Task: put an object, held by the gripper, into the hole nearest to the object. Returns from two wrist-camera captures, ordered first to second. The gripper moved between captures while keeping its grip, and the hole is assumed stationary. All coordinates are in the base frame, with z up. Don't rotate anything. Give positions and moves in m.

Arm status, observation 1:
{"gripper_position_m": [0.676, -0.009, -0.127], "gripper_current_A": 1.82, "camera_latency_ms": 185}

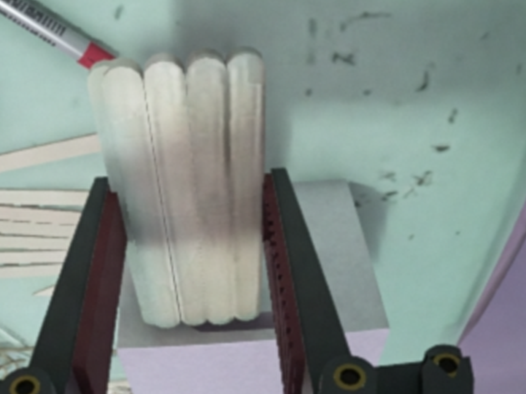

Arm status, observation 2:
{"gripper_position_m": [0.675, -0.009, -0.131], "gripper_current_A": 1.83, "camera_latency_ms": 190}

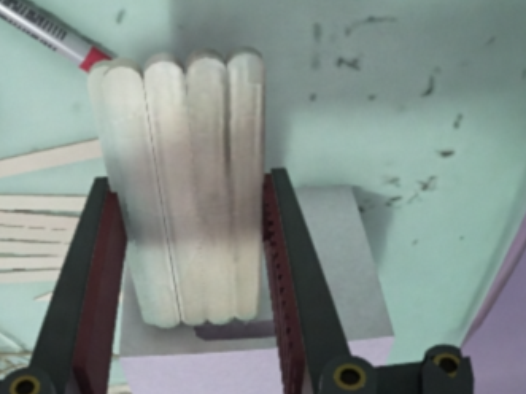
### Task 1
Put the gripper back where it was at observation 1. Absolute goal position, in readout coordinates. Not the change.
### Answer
[0.676, -0.009, -0.127]
